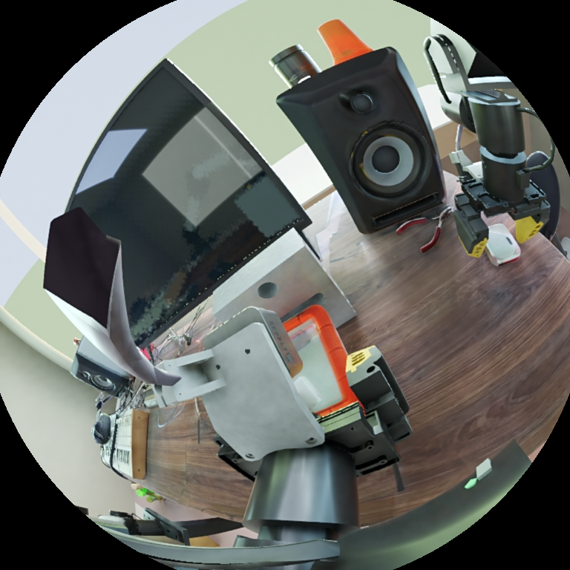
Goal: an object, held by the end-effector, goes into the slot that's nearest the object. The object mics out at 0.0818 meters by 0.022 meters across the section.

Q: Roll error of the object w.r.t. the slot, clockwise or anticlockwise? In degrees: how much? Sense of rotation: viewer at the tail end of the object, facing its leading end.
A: Clockwise, 1°
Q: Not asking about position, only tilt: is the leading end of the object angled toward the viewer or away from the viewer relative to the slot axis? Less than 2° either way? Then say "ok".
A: ok
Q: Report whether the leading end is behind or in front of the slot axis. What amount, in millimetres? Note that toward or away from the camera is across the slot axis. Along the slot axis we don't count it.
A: In front, 6.4 mm
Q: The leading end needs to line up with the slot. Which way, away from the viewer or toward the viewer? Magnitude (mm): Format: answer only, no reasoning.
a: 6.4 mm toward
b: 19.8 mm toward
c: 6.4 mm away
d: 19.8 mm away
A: c
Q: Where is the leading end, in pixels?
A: [292, 322]
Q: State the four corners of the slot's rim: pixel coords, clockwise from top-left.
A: [265, 327], [320, 291], [328, 300], [276, 334]
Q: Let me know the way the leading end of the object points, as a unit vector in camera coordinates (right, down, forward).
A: [-0.22, -0.63, 0.75]
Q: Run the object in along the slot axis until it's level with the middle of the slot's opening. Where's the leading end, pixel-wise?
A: [289, 313]
